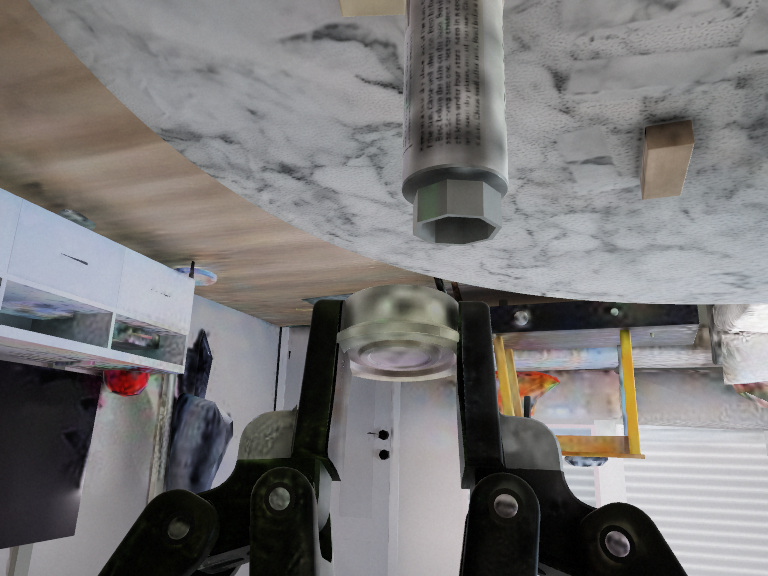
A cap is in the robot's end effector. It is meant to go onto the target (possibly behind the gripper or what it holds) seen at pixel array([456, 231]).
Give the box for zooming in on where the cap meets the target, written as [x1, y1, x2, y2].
[190, 140, 510, 460]
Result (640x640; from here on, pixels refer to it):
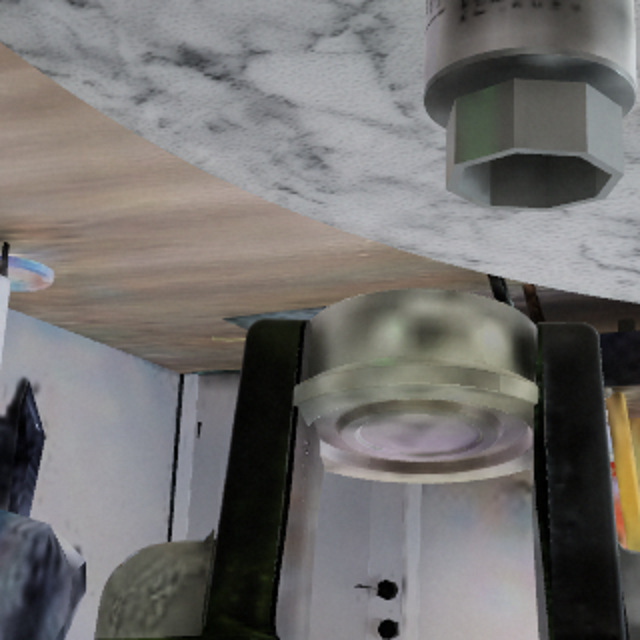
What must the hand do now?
Tilt the cap's rear end 10° away from the camera, pivoting on its leading end. Move the cap 14.0 mm right and 7.3 mm away from the camera. Then slide it straight on.
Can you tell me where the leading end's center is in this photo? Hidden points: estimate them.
(421, 338)
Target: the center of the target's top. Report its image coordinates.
(532, 182)
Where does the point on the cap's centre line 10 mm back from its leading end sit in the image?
(419, 416)
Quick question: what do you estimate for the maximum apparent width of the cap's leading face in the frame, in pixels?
235
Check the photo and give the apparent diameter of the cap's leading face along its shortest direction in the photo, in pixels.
94
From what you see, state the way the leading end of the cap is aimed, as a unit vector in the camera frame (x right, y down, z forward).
[0.03, -0.90, 0.43]
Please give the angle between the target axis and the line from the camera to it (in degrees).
69
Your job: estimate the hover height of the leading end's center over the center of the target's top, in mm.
23.0
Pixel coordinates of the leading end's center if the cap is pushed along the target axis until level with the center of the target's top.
(424, 162)
